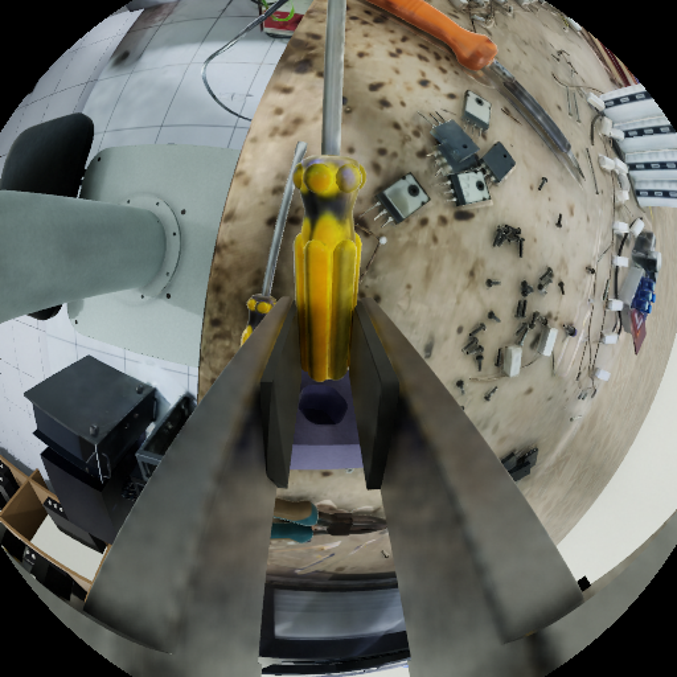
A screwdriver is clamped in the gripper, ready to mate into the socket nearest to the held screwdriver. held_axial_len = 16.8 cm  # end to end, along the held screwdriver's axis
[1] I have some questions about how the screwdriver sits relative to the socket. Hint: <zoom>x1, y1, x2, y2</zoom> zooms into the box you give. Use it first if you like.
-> <zoom>170, 180, 530, 540</zoom>
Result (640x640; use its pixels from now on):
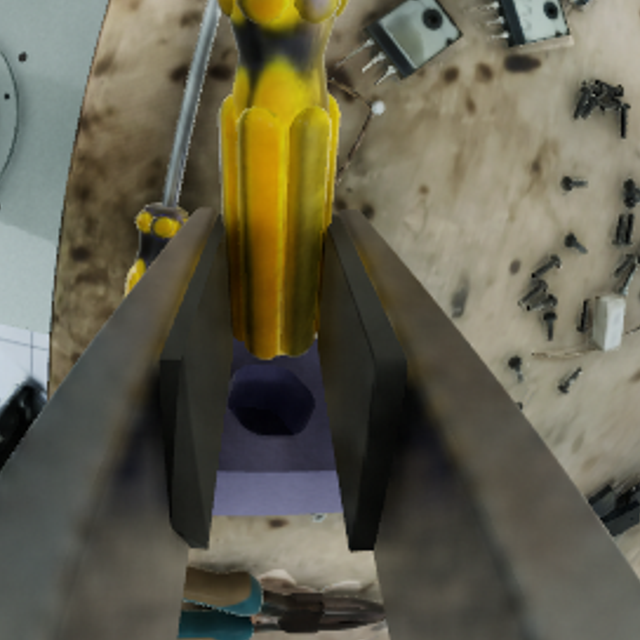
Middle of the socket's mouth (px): (270, 398)
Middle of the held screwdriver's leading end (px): (275, 335)
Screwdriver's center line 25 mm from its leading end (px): (277, 231)
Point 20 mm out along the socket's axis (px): (294, 331)
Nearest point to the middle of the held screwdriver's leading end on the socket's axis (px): (282, 364)
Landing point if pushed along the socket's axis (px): (264, 369)
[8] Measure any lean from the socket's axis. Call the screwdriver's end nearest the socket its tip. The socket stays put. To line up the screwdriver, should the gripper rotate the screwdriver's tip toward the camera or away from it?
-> Rotate the tip 3° toward the camera.
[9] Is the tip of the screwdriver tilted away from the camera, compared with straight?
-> Yes
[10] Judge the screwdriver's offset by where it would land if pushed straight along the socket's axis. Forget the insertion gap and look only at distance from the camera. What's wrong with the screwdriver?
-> Too far from the camera.
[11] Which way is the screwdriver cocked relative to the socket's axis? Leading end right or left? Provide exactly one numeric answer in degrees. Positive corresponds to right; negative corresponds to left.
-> 13
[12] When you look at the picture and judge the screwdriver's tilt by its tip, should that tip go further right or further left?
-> The tip should go further left.
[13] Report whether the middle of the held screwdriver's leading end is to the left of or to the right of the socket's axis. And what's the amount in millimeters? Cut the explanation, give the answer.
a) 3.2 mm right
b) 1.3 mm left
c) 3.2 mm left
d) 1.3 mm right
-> c
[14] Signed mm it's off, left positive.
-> 3.2 mm
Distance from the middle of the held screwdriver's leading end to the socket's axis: 8.1 mm
